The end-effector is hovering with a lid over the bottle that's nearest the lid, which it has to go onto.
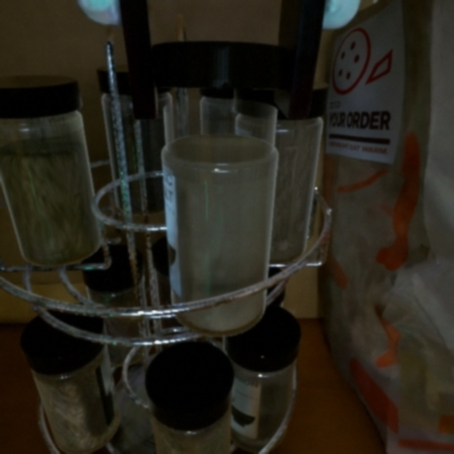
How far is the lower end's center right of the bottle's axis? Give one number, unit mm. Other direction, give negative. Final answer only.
-0.2

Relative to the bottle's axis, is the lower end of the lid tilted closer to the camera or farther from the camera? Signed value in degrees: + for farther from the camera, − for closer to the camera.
-8

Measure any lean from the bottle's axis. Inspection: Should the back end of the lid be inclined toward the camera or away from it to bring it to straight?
The back end should be inclined 8° toward the camera.
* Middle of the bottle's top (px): [220, 146]
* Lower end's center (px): [219, 88]
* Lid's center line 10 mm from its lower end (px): [219, 55]
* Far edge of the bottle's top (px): [220, 131]
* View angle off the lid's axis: 90°
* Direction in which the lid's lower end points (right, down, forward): [-0.02, 0.93, 0.36]
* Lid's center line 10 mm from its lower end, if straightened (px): [219, 55]
